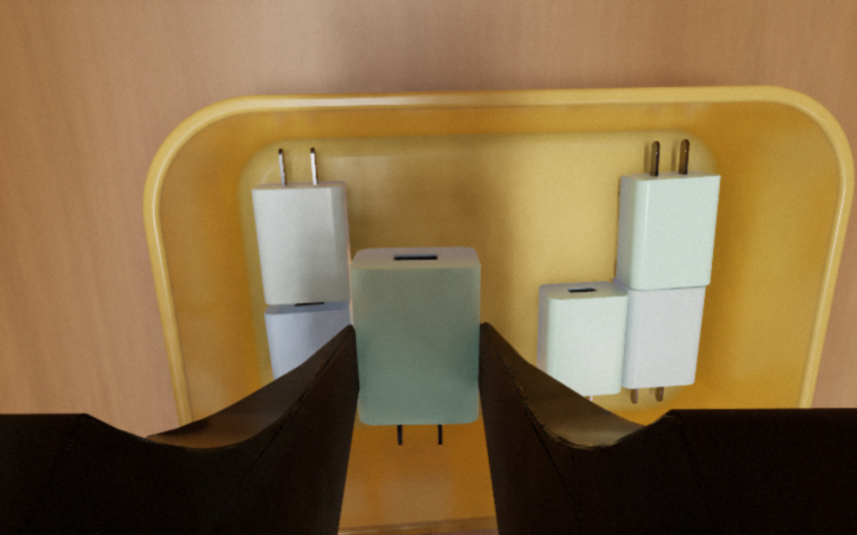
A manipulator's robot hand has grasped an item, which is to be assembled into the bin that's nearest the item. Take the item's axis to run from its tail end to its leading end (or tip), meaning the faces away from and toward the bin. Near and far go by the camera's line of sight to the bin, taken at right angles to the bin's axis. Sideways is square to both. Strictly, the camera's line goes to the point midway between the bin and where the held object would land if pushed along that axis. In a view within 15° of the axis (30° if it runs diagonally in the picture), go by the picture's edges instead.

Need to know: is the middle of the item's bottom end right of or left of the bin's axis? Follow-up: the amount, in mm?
left, 27.4 mm
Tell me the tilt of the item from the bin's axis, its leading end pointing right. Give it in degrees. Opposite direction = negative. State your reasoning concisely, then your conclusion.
Leading end at (418, 319)
20 mm back along its center line: (416, 345)
If it were straight, that would be at (422, 344)
The difference has a component of 5.5 px left
At about 3.53 px/mm, that's 5.5 / 3.53 = 1.6 mm
Its tail end leans asin(1.6 / 20) = 5° that way, so its leading end points right
Answer: +5
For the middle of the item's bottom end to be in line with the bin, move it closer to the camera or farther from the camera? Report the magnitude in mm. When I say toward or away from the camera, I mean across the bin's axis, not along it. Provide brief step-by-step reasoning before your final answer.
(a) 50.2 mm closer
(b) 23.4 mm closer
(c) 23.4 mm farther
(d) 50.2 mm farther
Leading end at (418, 319), bin at (513, 336)
Gap along the axis ≈ 10.9 mm
Pushed straight in, it lands at (416, 307)
Its miss has a component of 62.7 px closer to the camera
Scale that way ≈ 2.68 px/mm
Offset = 62.7 / 2.68 = 23.4 mm
Answer: c
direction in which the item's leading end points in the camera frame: [0.00, -0.28, 0.96]
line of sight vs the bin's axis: 27°
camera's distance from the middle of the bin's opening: 18.6 cm
